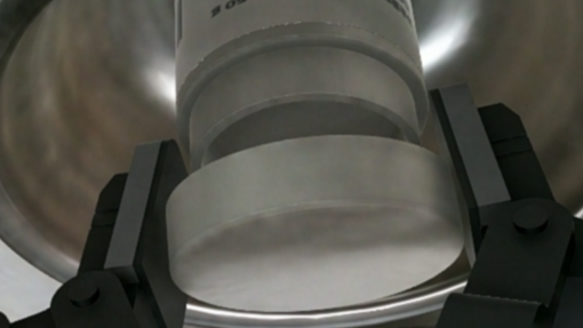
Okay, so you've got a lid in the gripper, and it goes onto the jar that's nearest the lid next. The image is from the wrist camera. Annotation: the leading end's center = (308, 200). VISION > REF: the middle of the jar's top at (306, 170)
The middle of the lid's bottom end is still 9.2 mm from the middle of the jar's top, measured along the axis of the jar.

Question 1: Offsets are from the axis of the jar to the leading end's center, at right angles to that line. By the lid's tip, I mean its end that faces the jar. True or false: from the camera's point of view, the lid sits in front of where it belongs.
True
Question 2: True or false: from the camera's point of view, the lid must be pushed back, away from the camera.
True
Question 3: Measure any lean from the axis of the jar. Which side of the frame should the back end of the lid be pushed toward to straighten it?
Left
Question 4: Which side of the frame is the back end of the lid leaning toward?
Right
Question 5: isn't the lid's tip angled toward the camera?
yes
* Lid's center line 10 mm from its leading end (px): (315, 253)
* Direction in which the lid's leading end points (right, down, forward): [-0.07, -0.91, 0.41]
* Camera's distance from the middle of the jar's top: 21.1 cm
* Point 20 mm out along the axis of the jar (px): (314, 261)
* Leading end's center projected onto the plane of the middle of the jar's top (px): (304, 160)
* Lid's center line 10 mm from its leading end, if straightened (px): (312, 247)
